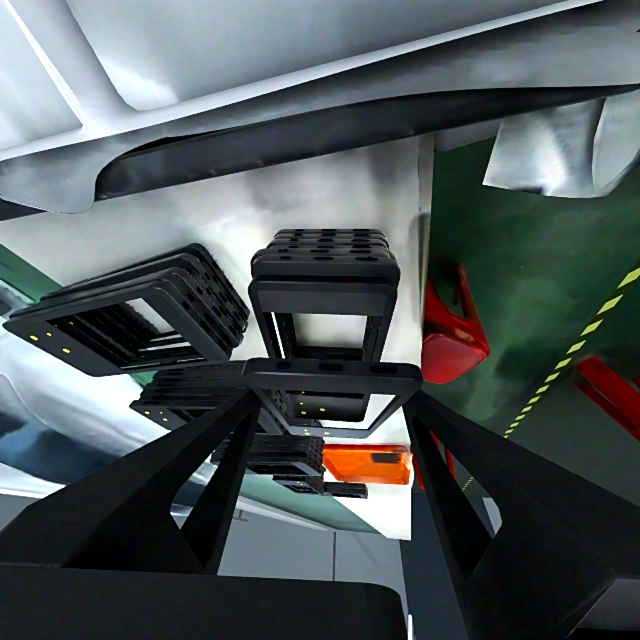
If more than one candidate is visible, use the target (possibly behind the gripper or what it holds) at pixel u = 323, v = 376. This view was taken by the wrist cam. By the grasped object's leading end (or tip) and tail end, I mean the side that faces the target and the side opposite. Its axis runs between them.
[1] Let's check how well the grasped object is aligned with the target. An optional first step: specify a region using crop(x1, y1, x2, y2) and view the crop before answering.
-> crop(170, 230, 470, 530)
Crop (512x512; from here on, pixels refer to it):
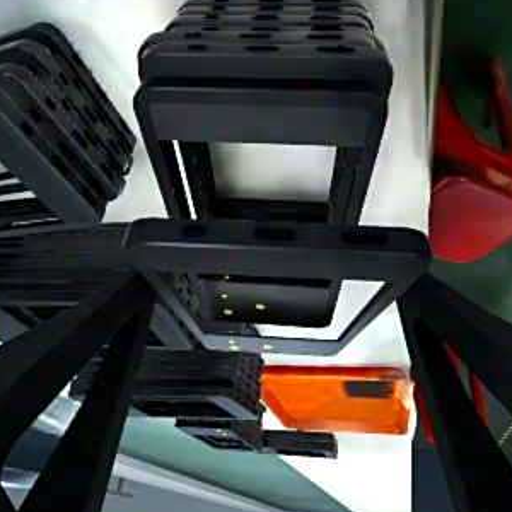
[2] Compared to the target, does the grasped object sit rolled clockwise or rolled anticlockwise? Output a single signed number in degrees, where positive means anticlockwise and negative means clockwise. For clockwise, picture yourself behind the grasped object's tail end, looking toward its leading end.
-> -1
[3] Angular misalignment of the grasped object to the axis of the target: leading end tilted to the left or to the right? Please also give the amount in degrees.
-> Left, 2°
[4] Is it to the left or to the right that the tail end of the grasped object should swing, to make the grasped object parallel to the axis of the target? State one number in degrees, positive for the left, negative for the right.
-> 2
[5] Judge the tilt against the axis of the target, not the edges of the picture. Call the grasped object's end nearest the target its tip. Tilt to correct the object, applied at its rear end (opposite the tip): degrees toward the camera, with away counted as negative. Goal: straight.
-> 10°
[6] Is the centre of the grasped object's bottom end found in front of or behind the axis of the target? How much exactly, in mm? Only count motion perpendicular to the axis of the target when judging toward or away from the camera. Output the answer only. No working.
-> Behind, 12.9 mm
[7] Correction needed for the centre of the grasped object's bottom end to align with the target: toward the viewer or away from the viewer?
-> Toward
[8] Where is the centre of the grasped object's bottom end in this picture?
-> [272, 306]
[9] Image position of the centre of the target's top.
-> [261, 249]
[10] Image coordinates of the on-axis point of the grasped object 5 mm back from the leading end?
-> [271, 319]
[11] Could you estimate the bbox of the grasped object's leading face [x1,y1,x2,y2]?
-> [119, 215, 438, 344]
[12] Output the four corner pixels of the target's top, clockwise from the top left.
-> [123, 86], [397, 92], [330, 330], [200, 320]
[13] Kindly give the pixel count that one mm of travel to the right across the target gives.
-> 2.3
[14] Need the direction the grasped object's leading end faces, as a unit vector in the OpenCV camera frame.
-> [0.05, -0.81, 0.59]
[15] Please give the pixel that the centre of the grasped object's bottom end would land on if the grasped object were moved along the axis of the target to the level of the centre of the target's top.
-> [274, 266]
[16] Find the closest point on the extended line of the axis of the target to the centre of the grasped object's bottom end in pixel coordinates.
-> [258, 290]
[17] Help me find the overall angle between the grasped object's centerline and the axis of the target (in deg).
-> 10°
